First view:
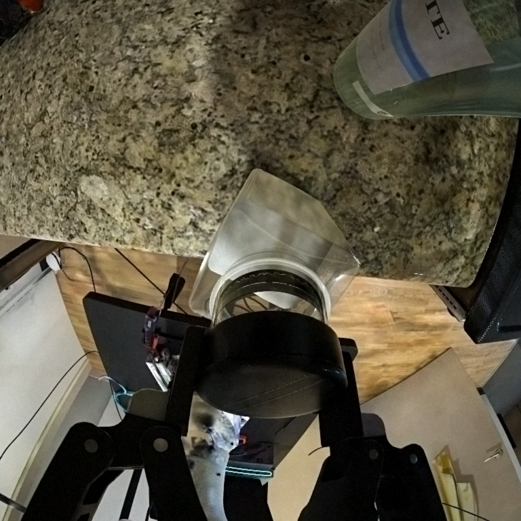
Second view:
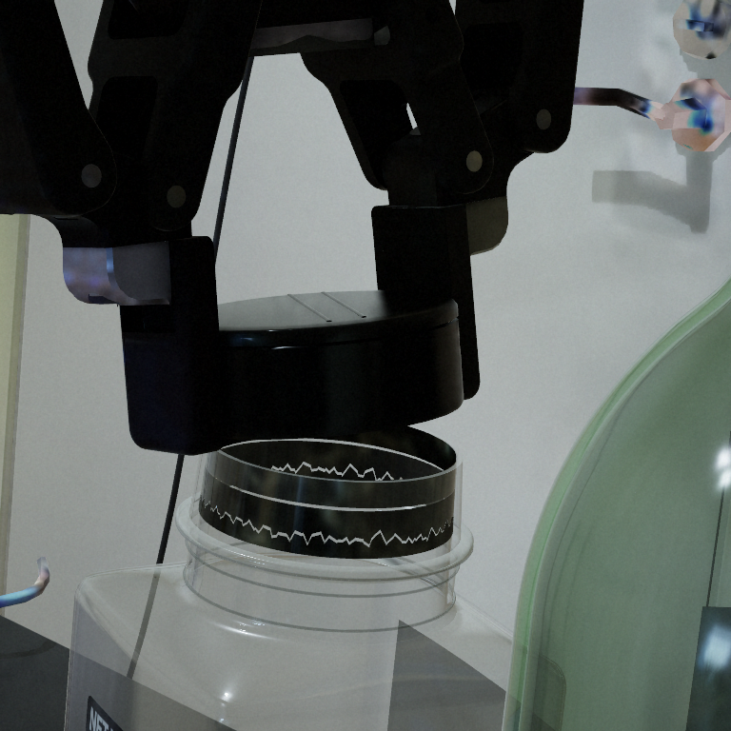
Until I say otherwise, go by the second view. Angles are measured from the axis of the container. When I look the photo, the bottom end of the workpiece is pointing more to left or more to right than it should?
right
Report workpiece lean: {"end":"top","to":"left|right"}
{"end":"top","to":"left"}
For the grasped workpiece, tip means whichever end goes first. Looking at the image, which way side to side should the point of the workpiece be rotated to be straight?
Left
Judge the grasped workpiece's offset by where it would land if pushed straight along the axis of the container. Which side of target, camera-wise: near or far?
Far.
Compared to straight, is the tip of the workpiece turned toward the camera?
Yes
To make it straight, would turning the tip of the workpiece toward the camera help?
No
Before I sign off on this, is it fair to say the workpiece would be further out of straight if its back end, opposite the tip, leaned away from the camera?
Yes
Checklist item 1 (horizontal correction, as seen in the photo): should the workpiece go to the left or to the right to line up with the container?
Right
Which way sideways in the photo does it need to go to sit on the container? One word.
right
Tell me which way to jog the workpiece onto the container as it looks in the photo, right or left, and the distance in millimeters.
Right, 3.6 millimeters
